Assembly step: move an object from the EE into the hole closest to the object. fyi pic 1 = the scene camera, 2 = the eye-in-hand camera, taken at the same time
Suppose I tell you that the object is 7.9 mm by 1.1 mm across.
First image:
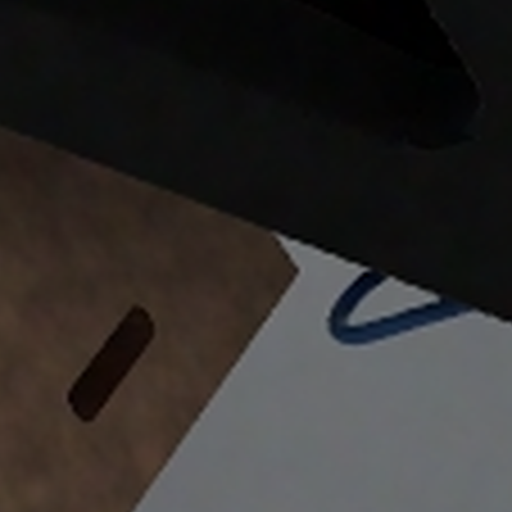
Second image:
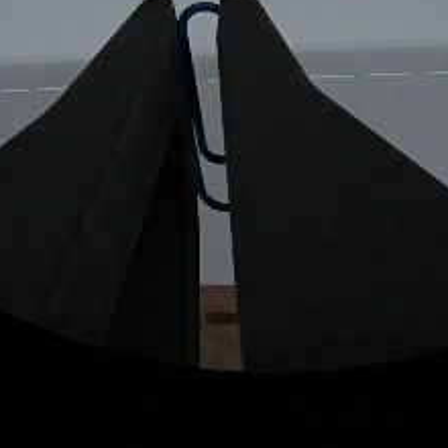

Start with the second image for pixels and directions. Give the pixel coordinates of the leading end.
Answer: [231, 211]
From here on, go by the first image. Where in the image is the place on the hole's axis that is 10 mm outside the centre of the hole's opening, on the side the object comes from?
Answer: [237, 334]
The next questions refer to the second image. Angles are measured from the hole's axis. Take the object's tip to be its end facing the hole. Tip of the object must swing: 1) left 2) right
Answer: 1
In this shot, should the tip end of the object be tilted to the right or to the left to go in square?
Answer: It should be tilted to the left.
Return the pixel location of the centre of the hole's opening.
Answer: [240, 318]
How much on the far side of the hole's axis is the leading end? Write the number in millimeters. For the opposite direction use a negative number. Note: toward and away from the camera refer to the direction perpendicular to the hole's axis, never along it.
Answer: 0.4
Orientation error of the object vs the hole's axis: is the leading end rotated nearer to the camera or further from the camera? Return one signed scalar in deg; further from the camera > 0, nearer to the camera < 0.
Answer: 1
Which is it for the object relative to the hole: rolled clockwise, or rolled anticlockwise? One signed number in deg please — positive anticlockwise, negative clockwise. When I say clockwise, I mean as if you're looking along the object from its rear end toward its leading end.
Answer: 0
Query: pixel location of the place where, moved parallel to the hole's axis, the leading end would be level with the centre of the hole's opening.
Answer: [236, 316]
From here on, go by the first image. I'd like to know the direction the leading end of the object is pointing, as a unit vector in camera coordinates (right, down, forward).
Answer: [-0.73, 0.21, 0.65]
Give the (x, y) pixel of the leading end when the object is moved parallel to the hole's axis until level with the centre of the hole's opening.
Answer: [119, 361]
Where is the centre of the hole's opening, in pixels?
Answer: [112, 363]
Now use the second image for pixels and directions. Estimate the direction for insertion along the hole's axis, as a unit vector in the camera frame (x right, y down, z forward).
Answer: [0.02, 0.82, 0.57]
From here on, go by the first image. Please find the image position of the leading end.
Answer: [334, 312]
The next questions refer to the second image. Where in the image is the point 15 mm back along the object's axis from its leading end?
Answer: [214, 105]
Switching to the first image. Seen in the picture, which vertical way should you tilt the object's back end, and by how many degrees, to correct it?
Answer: Down, 4°
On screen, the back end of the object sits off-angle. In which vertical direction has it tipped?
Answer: Up
